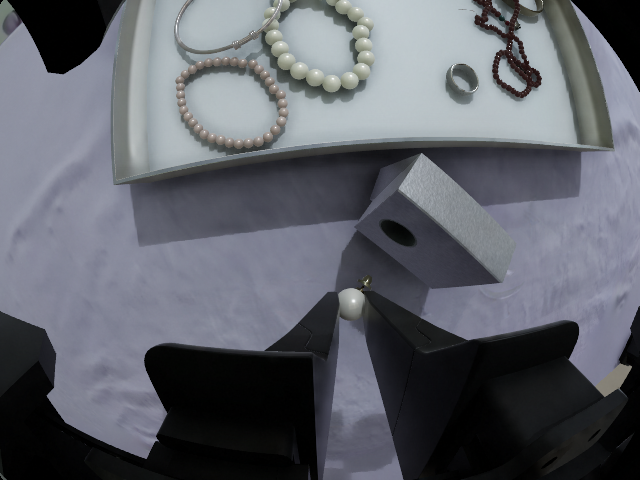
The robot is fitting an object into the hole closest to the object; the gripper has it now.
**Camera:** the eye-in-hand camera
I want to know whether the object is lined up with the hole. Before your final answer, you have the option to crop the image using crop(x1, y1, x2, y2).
crop(310, 170, 450, 310)
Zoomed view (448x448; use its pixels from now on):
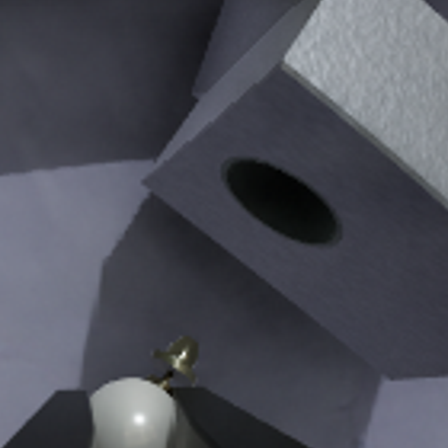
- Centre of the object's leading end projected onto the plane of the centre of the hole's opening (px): (276, 210)
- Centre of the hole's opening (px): (280, 203)
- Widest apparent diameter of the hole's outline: 127 px
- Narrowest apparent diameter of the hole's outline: 55 px
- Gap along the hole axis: 21.3 mm
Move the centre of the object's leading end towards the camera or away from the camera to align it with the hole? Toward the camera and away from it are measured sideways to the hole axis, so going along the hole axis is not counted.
Towards
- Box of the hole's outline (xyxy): [226, 160, 337, 243]
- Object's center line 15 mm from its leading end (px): (126, 437)
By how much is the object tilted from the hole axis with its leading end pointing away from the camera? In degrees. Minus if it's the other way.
0.2
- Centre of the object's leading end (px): (192, 339)
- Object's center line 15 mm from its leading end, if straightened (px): (126, 437)
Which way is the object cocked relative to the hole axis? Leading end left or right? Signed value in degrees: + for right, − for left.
0.0
